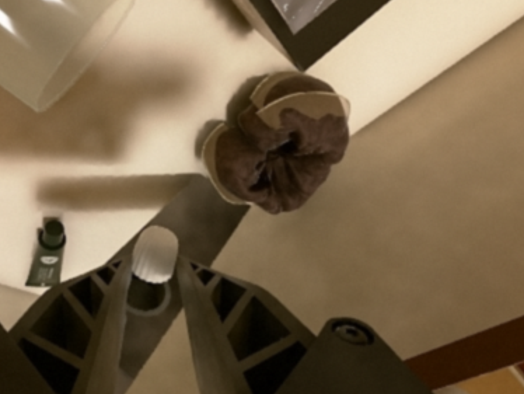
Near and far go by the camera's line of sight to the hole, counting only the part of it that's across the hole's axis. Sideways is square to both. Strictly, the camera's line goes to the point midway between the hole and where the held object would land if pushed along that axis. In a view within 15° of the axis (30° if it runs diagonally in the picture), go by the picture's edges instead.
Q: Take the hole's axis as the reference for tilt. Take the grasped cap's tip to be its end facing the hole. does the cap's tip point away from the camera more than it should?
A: no
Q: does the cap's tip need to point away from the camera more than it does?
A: yes
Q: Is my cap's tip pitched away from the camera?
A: No.
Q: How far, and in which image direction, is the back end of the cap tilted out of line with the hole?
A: 8° to the left
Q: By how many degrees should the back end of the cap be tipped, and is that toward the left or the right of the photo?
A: 8°, toward the right.
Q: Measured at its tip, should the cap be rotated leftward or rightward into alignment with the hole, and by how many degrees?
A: Leftward, 8°
